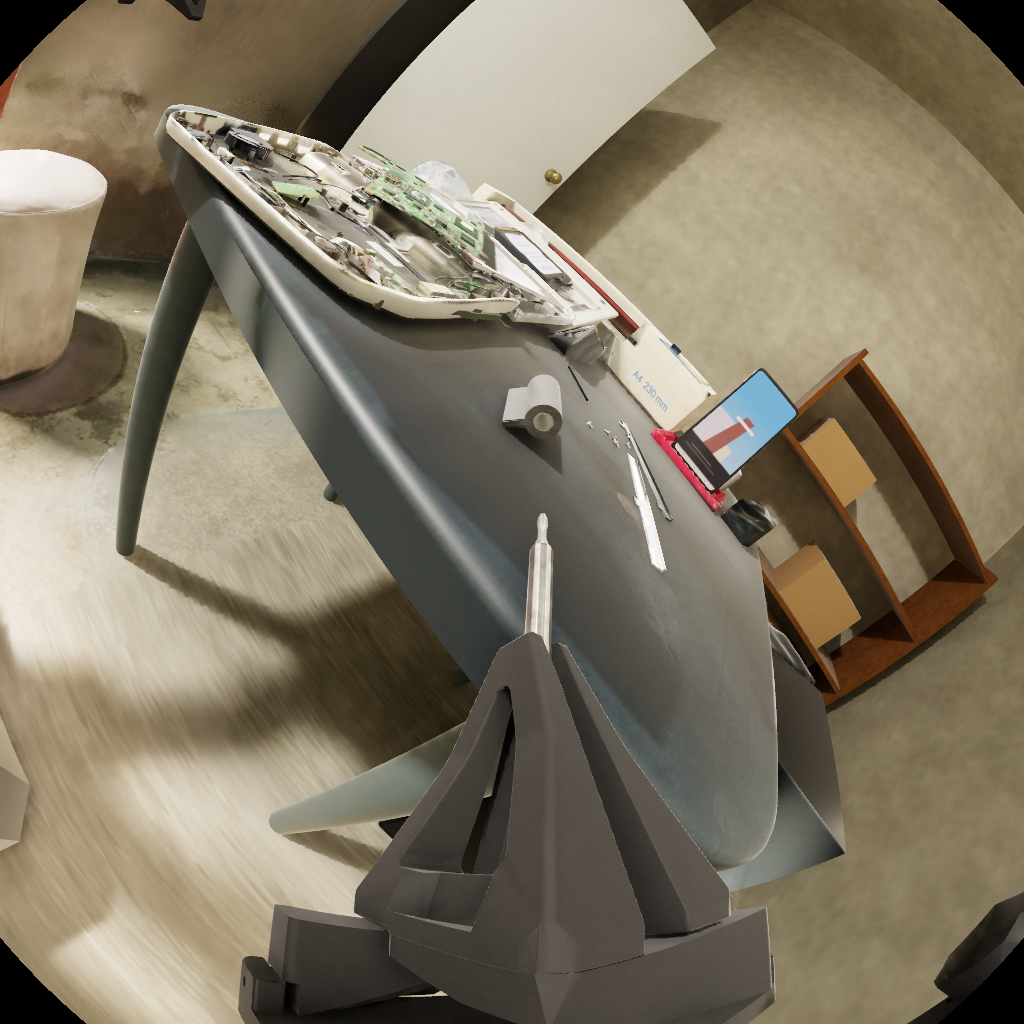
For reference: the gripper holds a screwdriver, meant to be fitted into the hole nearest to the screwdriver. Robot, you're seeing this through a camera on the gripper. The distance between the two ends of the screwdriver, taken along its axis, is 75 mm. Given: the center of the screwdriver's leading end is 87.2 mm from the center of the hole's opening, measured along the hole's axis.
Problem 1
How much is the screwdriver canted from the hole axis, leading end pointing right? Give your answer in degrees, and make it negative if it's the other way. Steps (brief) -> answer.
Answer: Leading end at [542, 514]
30 mm back along its center line: [539, 593]
If it were straight, that would be at [541, 578]
The difference has a component of 1.1 px left
At about 3.63 px/mm, that's 1.1 / 3.63 = 0.3 mm
Its back end leans asin(0.3 / 30) = 1° that way, so its leading end points right
Final answer: 1
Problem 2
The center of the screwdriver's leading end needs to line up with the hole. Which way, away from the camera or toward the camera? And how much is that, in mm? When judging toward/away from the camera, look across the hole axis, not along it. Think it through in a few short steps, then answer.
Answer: Leading end at [542, 514], hole at [543, 422]
Gap along the axis ≈ 87.2 mm
Pushed straight in, it lands at [544, 410]
Its miss has a component of 12.0 px toward the camera
Scale that way ≈ 1.87 px/mm
Offset = 12.0 / 1.87 = 6.4 mm
Final answer: away, 6.4 mm
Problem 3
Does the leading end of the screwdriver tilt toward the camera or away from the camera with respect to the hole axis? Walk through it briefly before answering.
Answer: Leading end at [542, 514]
30 mm back along its center line: [539, 593]
If it were straight, that would be at [541, 578]
The difference has a component of 16.6 px away from the camera
At about 2.58 px/mm, that's 16.6 / 2.58 = 6.4 mm
Its back end leans asin(6.4 / 30) = 12° that way, so its leading end points toward the camera
Final answer: toward
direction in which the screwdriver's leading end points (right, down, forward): [0.07, -0.74, 0.67]
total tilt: 12°
